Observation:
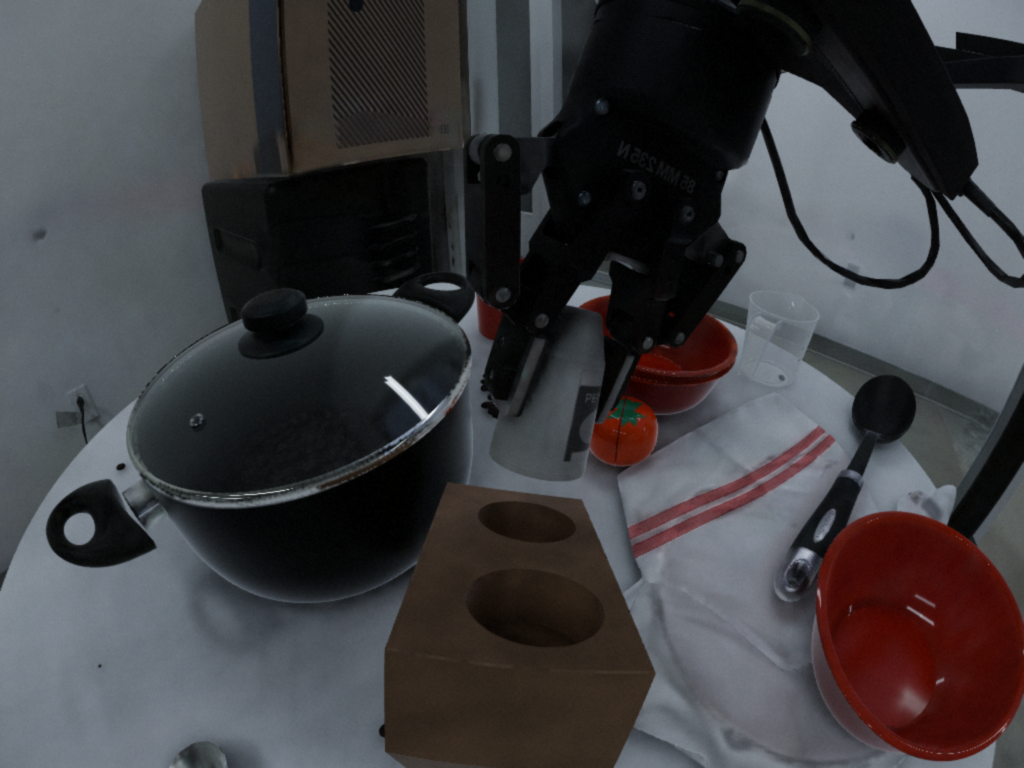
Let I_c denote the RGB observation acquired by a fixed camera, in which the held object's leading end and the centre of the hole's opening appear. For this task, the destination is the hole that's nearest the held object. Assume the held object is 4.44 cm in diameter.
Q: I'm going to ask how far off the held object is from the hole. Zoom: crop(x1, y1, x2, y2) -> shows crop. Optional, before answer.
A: crop(320, 190, 730, 600)
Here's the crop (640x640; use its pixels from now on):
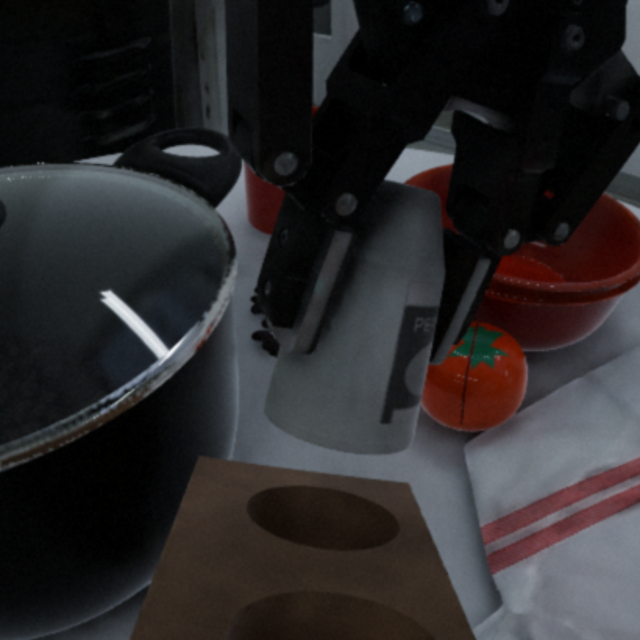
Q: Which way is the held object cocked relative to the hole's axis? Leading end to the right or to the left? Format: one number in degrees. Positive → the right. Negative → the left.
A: -4
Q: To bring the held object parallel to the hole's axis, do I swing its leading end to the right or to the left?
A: Right
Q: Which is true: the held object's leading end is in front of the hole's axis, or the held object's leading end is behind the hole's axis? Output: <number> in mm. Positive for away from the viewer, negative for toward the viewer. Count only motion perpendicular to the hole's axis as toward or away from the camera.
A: 0.1
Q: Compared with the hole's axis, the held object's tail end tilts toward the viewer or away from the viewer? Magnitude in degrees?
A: Toward, 3°
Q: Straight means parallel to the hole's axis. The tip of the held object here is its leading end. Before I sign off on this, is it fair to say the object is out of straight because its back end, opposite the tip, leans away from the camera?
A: No
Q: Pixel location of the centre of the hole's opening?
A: [323, 515]
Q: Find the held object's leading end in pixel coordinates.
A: [338, 423]
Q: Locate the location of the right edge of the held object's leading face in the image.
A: [412, 440]
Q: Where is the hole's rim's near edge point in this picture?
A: [317, 548]
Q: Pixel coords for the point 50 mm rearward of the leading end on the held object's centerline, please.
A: [376, 256]
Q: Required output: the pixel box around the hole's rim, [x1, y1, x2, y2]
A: [246, 486, 399, 550]
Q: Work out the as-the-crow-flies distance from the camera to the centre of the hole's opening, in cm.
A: 21.9 cm
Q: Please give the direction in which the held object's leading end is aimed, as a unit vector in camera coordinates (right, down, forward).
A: [-0.20, 0.96, 0.17]
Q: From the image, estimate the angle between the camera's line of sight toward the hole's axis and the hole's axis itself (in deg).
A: 67°
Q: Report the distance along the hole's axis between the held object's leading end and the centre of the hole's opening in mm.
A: 29.4 mm
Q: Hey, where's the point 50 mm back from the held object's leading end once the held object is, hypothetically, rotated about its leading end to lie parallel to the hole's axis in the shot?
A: [365, 253]
